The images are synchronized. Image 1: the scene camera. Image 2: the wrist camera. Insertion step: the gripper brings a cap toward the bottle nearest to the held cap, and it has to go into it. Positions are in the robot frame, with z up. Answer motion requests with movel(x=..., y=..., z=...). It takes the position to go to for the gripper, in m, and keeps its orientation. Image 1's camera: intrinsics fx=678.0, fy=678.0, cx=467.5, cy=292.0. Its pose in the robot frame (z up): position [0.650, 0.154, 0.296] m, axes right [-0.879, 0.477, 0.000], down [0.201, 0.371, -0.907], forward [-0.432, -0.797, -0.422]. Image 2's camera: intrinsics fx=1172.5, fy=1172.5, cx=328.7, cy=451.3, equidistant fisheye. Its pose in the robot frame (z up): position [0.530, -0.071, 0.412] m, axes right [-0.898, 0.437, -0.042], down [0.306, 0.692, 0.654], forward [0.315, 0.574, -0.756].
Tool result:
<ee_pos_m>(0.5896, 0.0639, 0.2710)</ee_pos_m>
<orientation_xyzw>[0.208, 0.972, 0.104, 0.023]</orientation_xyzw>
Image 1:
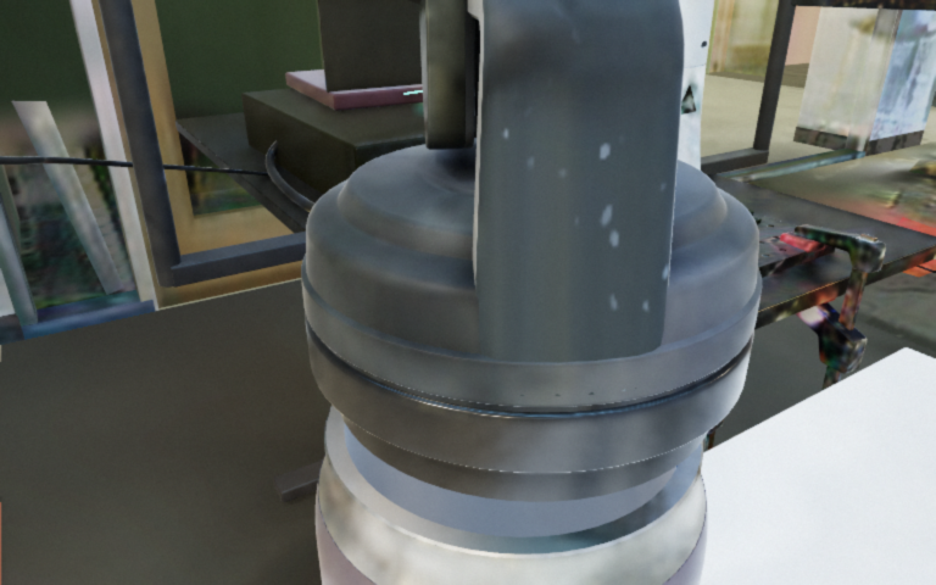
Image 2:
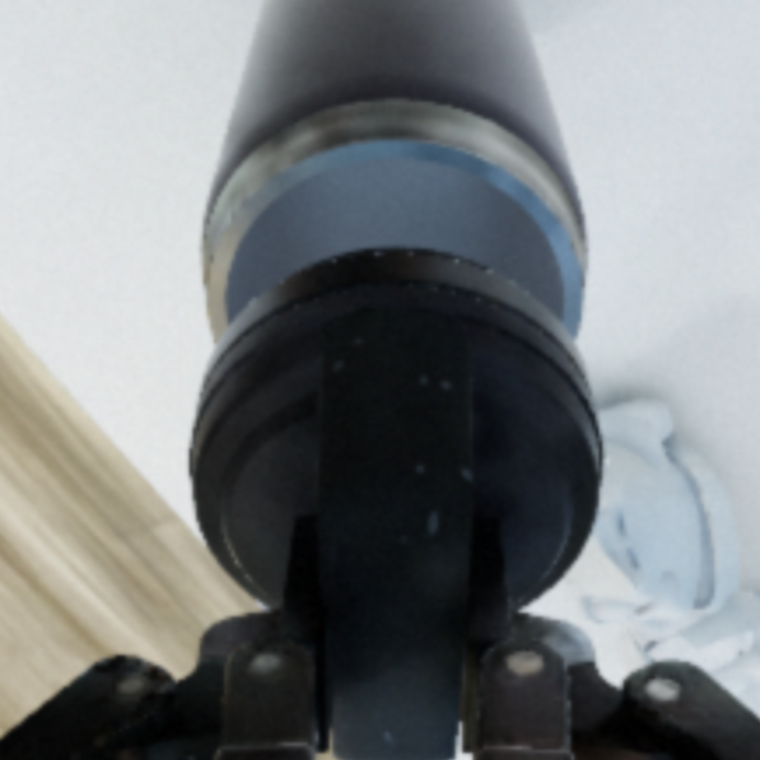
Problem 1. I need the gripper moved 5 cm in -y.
movel(x=0.5896, y=0.0139, z=0.2710)
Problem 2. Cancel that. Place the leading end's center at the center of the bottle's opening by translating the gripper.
movel(x=0.5859, y=0.0548, z=0.2549)
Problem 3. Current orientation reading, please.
[0.208, 0.972, 0.104, 0.023]
